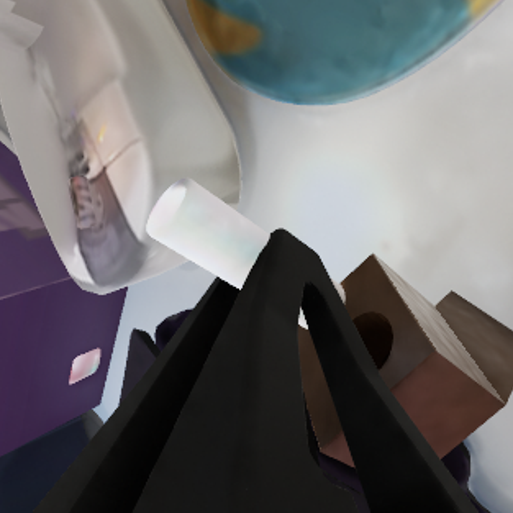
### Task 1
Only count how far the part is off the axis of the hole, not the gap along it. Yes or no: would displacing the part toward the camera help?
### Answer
Yes
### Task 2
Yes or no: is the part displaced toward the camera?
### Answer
No
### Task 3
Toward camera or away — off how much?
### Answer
1.0 mm away from the camera.
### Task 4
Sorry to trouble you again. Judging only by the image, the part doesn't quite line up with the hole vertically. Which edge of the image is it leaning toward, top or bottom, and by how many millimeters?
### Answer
Top, 2.3 mm
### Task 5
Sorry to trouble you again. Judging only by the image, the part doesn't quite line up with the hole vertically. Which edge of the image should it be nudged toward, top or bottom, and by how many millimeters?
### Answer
Bottom, 2.3 mm
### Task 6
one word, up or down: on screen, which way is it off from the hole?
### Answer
up
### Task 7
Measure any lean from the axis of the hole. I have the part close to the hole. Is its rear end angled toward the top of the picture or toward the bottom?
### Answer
Bottom
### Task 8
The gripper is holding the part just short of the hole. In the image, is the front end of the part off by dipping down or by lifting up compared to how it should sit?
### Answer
up
